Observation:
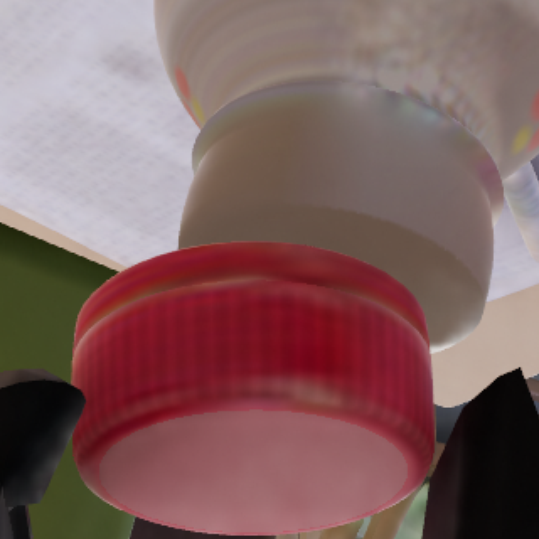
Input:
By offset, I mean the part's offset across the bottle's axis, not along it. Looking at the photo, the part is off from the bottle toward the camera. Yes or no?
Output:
No
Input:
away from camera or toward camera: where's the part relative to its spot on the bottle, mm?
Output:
away from camera, 1 mm
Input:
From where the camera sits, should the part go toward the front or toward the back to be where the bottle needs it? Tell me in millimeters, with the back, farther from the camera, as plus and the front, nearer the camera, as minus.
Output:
-1 mm
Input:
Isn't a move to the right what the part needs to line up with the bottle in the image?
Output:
Yes
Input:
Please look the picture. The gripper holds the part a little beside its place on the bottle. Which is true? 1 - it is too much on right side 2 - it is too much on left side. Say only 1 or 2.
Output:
2
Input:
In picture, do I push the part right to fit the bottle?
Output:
Yes
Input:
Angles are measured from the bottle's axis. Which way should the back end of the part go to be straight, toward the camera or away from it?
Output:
Away from the camera, by 4°.
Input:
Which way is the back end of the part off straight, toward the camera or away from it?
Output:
Toward the camera, by 4°.
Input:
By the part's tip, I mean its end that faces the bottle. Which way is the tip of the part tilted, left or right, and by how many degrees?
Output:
Left, 11 degrees
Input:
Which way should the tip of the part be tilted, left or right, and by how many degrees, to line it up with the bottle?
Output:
Right, 11 degrees
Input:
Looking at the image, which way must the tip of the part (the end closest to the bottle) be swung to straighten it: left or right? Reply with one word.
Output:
right
